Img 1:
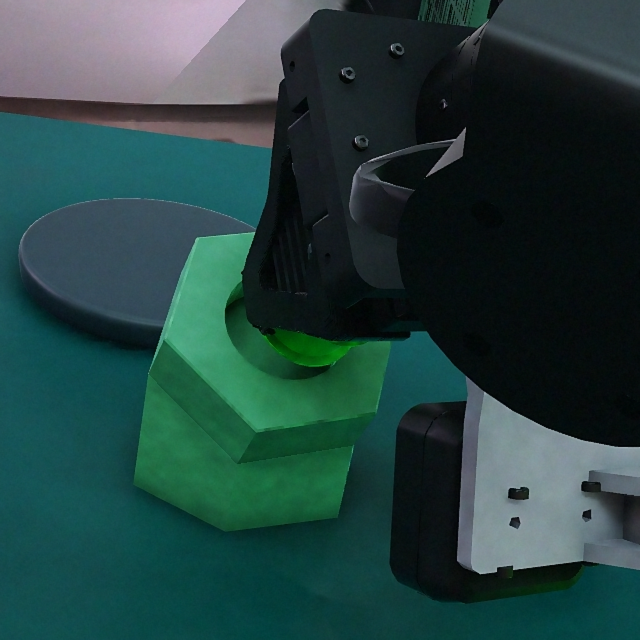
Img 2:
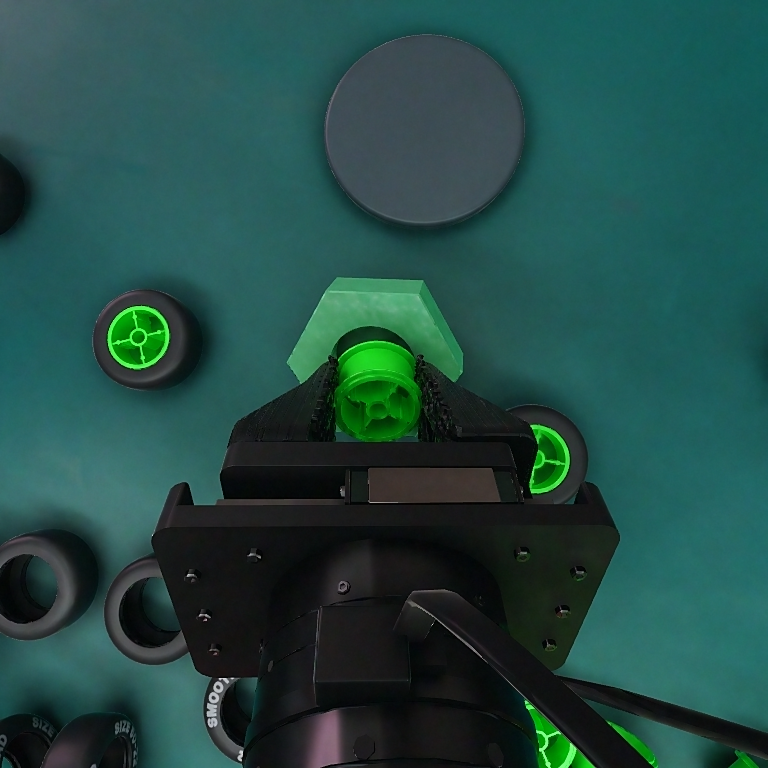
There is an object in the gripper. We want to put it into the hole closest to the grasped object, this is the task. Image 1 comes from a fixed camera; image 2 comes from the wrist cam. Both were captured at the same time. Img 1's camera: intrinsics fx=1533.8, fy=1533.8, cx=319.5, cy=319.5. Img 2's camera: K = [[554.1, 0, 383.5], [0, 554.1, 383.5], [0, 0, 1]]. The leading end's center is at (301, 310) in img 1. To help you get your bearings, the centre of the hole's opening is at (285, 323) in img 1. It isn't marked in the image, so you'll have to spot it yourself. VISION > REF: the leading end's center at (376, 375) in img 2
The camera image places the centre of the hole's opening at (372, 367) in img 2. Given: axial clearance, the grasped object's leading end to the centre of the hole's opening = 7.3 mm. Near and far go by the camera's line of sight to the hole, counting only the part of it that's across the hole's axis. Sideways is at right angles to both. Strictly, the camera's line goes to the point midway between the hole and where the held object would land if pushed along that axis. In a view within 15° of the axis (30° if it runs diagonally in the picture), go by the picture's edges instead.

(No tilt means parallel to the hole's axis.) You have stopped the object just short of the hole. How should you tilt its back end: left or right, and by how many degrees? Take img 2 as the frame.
Left, 13°

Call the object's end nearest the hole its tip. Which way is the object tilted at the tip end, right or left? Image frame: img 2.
Left

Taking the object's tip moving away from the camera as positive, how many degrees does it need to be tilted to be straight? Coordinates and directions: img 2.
8°

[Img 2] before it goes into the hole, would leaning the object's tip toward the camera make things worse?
yes
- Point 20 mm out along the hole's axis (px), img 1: (306, 287)
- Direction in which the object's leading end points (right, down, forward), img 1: [-0.51, 0.33, 0.80]
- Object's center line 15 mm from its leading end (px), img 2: (377, 399)
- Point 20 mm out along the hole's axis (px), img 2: (364, 389)
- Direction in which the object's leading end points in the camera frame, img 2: [-0.04, -0.60, 0.80]
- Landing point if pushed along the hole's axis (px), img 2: (378, 368)
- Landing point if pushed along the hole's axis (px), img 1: (294, 322)
